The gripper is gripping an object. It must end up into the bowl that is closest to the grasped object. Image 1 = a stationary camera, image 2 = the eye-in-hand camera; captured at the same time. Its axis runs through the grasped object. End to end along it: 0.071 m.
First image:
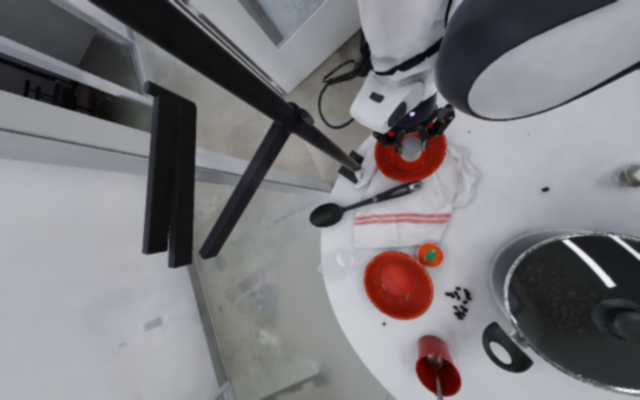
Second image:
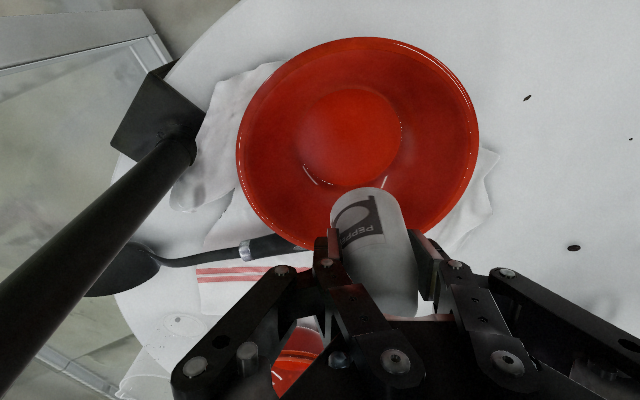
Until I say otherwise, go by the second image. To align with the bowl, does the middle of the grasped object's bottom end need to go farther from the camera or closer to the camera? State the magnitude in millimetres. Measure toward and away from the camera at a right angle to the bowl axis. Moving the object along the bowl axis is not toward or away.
Closer, 16 mm
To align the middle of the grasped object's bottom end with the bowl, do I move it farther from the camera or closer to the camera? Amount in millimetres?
Closer, 16 mm
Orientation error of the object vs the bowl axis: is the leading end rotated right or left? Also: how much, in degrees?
Left, 1°
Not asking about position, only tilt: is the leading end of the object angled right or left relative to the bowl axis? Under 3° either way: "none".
none
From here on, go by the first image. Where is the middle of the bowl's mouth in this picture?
[408, 149]
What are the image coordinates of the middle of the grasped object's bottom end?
[410, 152]
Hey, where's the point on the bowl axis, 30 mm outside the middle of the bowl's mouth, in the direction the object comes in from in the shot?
[407, 146]
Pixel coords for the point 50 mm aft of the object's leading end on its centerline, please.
[411, 145]
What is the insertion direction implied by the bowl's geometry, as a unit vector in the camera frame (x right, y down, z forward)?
[0.42, 0.04, 0.91]
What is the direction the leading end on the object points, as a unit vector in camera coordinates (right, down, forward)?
[0.42, 0.05, 0.91]
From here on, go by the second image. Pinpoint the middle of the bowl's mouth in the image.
[355, 172]
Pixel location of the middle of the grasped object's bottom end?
[364, 216]
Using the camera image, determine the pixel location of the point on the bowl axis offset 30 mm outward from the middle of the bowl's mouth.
[360, 196]
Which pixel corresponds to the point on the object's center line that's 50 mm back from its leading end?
[378, 277]
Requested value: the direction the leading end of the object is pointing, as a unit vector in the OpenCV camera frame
[0.00, -0.55, 0.84]
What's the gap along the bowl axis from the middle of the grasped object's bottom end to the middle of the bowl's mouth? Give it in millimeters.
30 mm
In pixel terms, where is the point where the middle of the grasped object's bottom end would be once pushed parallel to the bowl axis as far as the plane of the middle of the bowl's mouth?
[359, 191]
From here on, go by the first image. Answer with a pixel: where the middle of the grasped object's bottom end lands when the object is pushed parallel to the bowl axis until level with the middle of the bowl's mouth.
[410, 155]
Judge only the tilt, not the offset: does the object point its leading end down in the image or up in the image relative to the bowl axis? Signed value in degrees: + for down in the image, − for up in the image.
1
